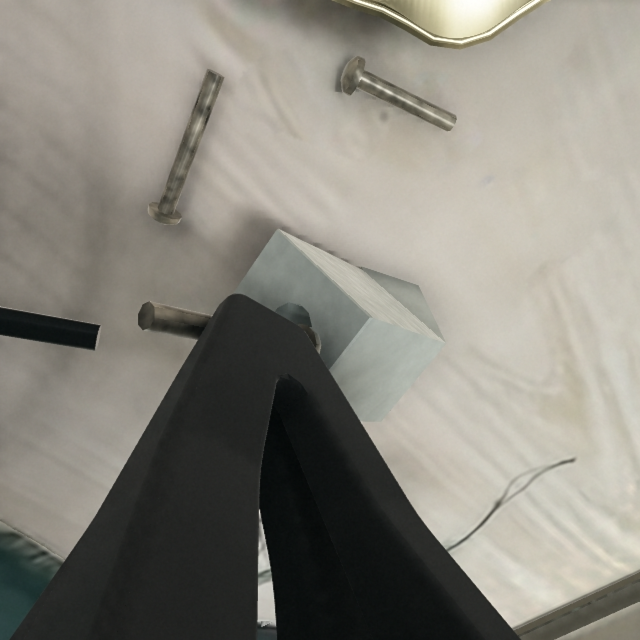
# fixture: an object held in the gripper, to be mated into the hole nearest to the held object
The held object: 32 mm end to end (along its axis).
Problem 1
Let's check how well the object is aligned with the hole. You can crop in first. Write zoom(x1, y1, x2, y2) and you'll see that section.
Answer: zoom(200, 230, 480, 510)
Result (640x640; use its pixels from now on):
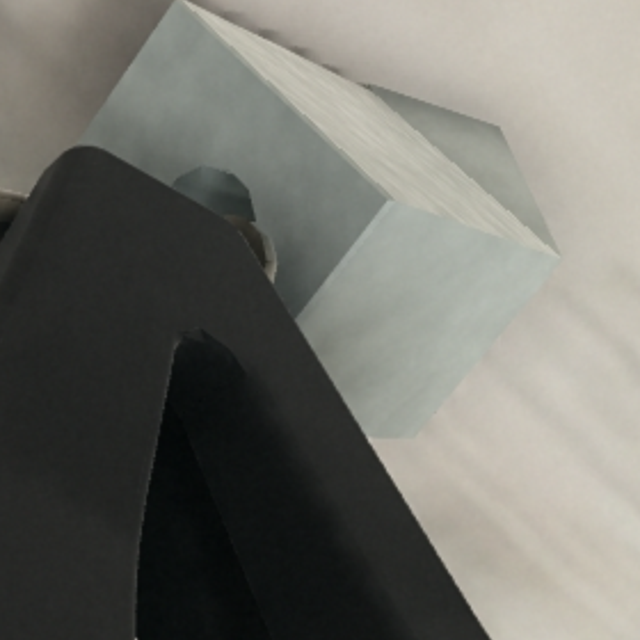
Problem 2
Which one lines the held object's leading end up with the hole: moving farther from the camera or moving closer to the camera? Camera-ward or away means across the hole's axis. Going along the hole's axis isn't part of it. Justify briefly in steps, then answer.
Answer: Leading end at (246, 269), hole at (202, 228)
Gap along the axis ≈ 4.1 mm
Pushed straight in, it lands at (276, 275)
Its miss has a component of 83.0 px closer to the camera
Scale that way ≈ 9.88 px/mm
Offset = 83.0 / 9.88 = 8.4 mm
Answer: Farther
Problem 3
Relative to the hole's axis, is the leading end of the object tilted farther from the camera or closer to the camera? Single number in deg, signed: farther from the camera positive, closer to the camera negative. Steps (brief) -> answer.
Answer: If it were straight, the object would be seen about 36° from end-on
It's seen about 40° from end-on
Its tail end leans 40 - 36 = 4° farther from the camera, so its leading end points closer to the camera
Answer: -4
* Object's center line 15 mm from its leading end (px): (104, 241)
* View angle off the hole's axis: 39 degrees
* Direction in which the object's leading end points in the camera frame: [0.61, 0.17, 0.77]
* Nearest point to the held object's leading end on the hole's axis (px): (171, 220)
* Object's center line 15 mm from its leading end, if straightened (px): (115, 242)
